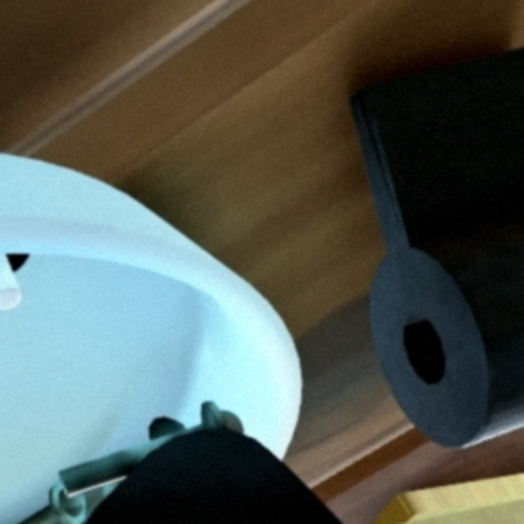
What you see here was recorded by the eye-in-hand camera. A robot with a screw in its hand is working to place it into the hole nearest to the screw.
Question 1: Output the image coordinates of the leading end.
[241, 425]

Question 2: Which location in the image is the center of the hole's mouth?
[423, 349]

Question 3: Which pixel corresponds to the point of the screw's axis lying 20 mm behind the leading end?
[85, 477]

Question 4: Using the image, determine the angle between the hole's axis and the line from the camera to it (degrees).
61 deg

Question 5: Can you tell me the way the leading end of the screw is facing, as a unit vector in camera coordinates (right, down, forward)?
[0.92, -0.31, 0.24]

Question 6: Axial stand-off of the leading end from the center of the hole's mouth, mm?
26.5 mm

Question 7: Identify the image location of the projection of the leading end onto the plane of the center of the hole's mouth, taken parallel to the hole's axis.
[429, 361]

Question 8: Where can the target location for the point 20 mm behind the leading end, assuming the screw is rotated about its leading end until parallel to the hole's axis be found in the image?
[85, 478]
